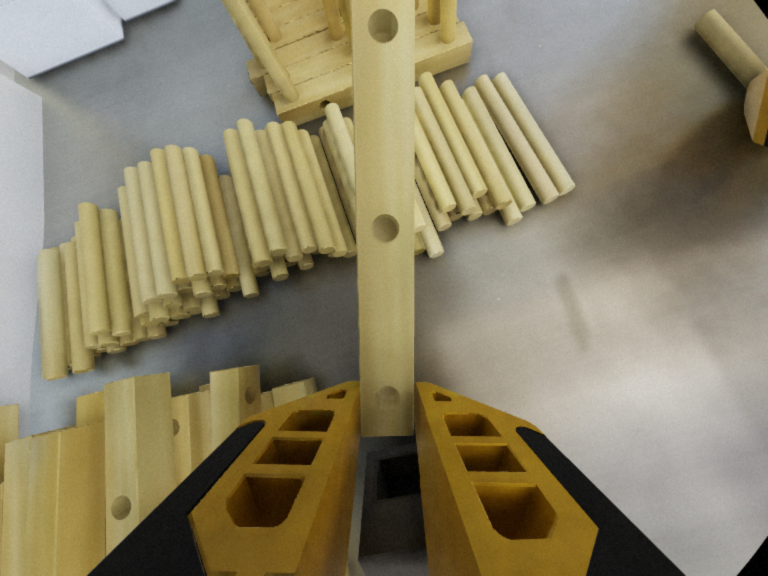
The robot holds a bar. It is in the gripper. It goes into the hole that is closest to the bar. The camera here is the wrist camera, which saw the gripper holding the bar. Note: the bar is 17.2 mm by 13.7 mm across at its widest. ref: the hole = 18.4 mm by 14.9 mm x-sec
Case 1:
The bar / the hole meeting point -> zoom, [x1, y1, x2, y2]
[220, 220, 540, 540]
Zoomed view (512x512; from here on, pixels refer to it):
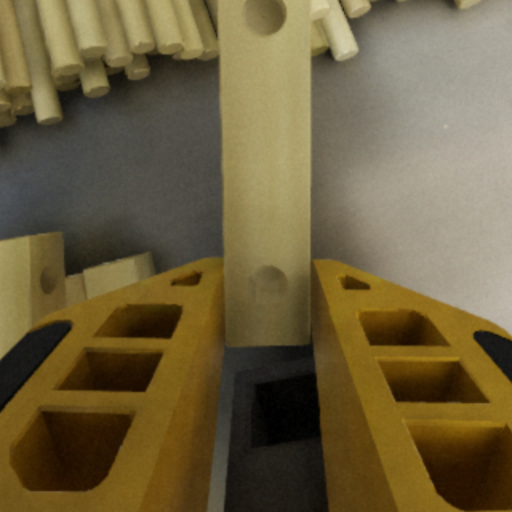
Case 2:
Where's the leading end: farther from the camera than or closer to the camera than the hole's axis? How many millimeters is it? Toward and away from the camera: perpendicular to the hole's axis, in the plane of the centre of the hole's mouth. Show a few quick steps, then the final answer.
Leading end at [267, 326], hole at [290, 407]
Gap along the axis ≈ 21.7 mm
Pushed straight in, it lands at [291, 396]
Its miss has a component of 9.5 px farther from the camera
Scale that way ≈ 3.99 px/mm
Offset = 9.5 / 3.99 = 2.4 mm
So: Farther, 2.4 mm
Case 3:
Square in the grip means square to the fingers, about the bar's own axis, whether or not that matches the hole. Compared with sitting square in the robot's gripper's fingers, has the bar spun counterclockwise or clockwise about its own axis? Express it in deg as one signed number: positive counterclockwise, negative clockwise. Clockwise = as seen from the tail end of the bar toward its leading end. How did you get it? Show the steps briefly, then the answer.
Across its leading end, its midline runs from [227, 327] to [306, 325]
Square in the fingers, that would run from [227, 326] to [306, 326]
So it's rolled about 2° counterclockwise
So: +2
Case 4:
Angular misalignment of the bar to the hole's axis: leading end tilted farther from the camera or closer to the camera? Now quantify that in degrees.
Closer, 7°
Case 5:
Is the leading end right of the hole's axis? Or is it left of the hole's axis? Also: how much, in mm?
Right, 1.2 mm
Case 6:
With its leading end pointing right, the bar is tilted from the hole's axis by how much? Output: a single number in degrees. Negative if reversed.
-17
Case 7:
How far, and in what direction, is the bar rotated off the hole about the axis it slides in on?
4 degrees counterclockwise
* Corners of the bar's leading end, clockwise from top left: [229, 308], [302, 307], [310, 345], [225, 348]
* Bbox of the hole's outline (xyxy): [250, 370, 334, 448]
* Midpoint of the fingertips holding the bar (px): [267, 276]
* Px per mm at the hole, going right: 4.5
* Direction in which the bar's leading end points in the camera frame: [0.01, 0.99, 0.13]
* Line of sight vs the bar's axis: 56°
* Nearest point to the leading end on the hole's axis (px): [264, 336]
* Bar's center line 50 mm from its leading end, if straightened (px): [193, 119]
